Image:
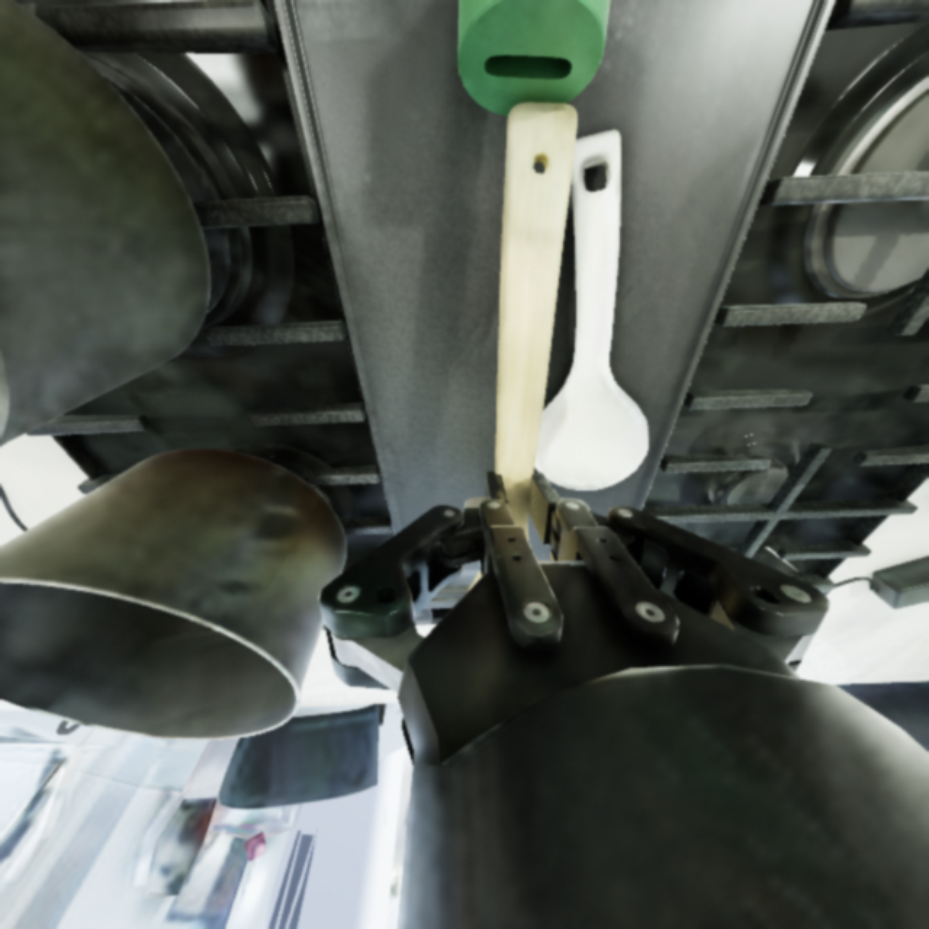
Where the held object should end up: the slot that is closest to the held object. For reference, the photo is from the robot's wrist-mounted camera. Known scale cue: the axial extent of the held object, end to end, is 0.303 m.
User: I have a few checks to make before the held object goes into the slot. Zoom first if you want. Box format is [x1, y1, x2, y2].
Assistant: [300, 20, 670, 390]
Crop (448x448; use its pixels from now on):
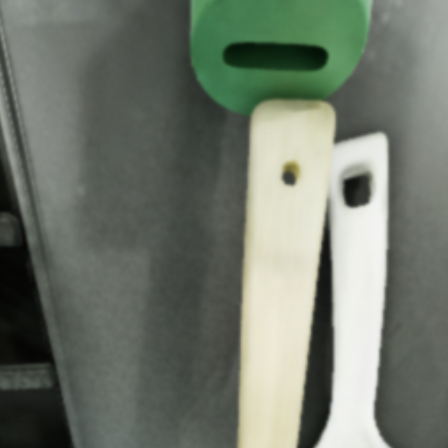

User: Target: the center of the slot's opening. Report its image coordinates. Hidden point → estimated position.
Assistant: [275, 56]

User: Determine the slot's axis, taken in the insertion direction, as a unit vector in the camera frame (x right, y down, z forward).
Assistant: [0.03, -0.94, -0.33]

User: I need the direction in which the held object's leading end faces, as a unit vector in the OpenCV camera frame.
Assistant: [0.01, -0.95, -0.31]

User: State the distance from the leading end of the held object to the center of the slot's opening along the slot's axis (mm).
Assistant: 1.8

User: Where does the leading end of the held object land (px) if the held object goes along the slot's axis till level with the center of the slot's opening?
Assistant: [294, 98]

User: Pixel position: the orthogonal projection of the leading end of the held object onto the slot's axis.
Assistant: [275, 65]

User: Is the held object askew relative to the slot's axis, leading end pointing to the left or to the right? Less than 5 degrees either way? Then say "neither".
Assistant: neither

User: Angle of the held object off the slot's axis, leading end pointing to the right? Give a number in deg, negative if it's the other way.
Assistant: -1.0

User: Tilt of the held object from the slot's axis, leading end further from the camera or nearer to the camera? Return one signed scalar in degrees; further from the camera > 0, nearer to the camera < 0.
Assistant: 1.3

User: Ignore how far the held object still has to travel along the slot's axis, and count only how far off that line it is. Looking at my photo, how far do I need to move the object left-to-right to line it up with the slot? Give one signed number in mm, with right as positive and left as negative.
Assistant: -6.4 mm

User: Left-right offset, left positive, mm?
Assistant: -6.4 mm

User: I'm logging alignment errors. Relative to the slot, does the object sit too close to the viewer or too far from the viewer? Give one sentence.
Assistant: It sits too far from the viewer.

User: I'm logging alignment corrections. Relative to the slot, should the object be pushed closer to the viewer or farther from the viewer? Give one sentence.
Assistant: It should be pushed closer to the viewer.
